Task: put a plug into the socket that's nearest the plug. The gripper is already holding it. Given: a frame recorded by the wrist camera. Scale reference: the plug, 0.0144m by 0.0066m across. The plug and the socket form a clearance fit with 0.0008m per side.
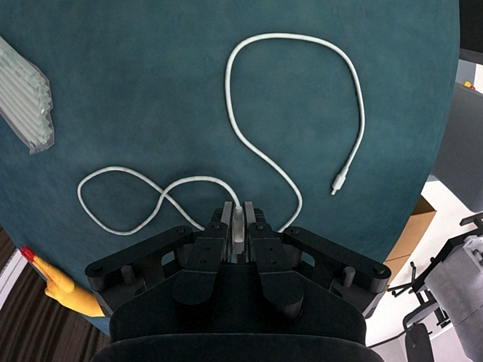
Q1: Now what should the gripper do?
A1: Swing the plug's tail end 5.5 degrees towards the camera, pivoting on its leading end. Move the plug 2.5 mm right. Then guide it straight in.
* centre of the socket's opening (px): (241,259)
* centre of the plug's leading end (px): (238,248)
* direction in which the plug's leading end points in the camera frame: [-0.01, 0.89, 0.46]
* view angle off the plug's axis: 45.3 degrees
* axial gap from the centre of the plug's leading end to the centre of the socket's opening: 14.3 mm
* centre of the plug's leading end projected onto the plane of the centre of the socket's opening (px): (238,259)
